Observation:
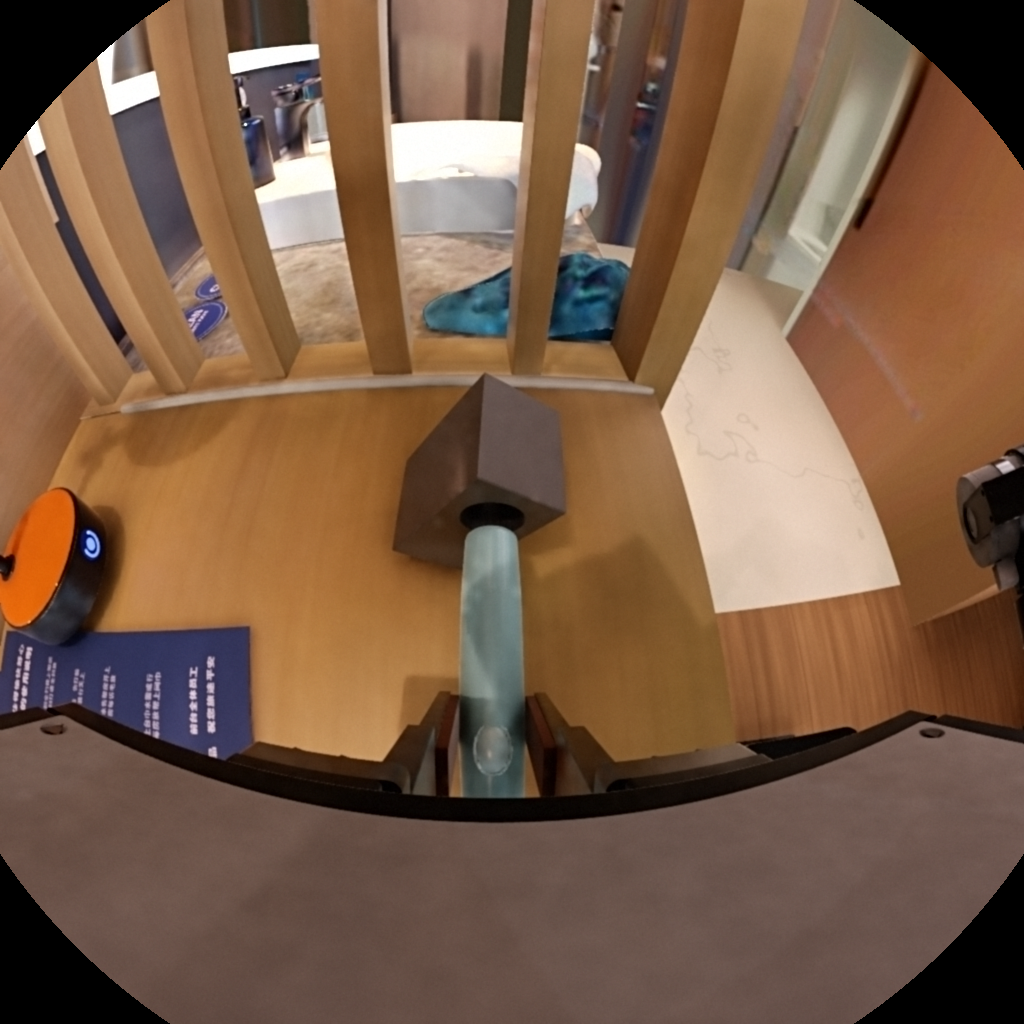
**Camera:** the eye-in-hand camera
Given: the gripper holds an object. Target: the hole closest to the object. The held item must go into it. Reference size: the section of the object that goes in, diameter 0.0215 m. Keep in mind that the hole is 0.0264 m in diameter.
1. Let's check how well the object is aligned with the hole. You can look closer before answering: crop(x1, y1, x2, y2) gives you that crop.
crop(320, 450, 590, 720)
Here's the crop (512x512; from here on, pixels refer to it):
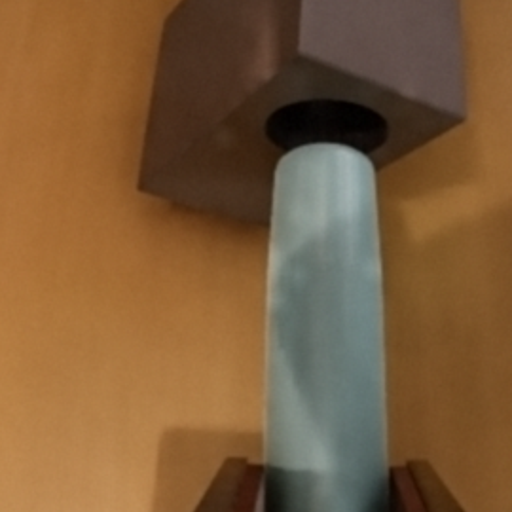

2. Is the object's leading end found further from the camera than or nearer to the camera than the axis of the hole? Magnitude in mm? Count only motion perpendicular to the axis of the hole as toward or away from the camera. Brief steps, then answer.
Leading end at [324, 160], hole at [326, 131]
Gap along the axis ≈ 8.4 mm
Pushed straight in, it lands at [326, 124]
Its miss has a component of 7.1 px nearer to the camera
Scale that way ≈ 2.3 px/mm
Offset = 7.1 / 2.3 = 3.1 mm
=> Nearer, 3.1 mm

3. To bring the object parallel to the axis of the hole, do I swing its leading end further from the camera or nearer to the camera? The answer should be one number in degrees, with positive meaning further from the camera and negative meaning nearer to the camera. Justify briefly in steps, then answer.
If it were straight, the object would be seen about 64° from end-on
It's seen about 64° from end-on
Its rear end leans 64 - 64 = 0°
=> 0

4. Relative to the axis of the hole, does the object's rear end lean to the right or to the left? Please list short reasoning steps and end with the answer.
Leading end at [324, 160]
50 mm back along its center line: [325, 408]
If it were straight, that would be at [317, 408]
The difference has a component of 7.8 px to the right
At about 5.57 px/mm, that's 7.8 / 5.57 = 1.4 mm
Its rear end leans asin(1.4 / 50) = 2° that way, so its leading end points to the left
=> Right

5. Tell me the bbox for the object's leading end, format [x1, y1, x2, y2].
[278, 138, 371, 179]

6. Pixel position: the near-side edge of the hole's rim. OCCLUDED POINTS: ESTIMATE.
[328, 99]

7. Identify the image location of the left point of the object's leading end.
[278, 160]

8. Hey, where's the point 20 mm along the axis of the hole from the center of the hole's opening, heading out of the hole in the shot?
[323, 219]

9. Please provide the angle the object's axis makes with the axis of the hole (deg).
2°
